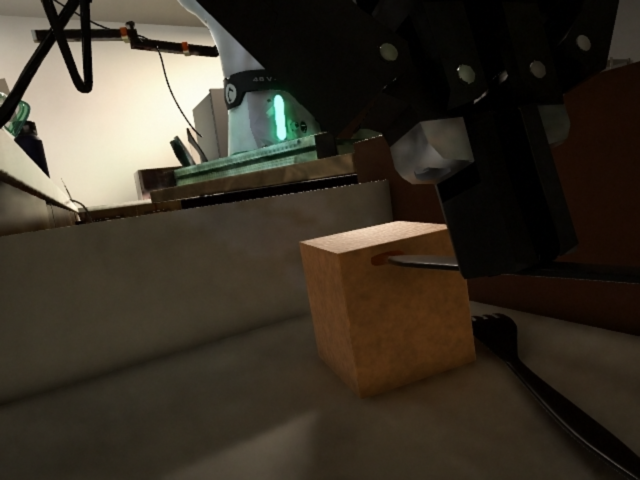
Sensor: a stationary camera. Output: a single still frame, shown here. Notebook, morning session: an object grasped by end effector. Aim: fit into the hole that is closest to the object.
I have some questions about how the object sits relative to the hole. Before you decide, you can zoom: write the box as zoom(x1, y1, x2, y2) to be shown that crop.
zoom(350, 220, 480, 350)
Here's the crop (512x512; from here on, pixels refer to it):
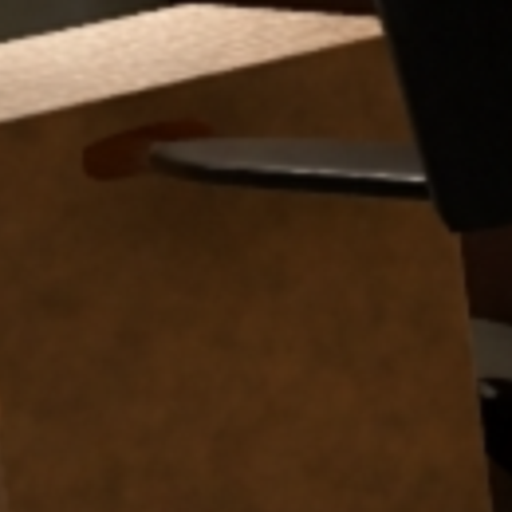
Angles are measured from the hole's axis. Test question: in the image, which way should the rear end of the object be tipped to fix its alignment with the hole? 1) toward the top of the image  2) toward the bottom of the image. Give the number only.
2
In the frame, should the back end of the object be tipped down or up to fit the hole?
down
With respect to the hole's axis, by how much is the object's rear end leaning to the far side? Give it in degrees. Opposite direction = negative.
-1
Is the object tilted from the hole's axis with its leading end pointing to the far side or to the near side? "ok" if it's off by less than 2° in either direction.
ok
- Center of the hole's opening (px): [149, 149]
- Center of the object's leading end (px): [169, 156]
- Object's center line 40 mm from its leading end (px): [422, 170]
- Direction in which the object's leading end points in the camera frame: [-0.32, 0.02, 0.95]
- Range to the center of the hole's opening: 17.4 cm
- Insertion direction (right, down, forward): [-0.32, -0.08, 0.94]
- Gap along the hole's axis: 5.0 mm
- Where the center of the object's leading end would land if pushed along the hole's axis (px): [145, 150]
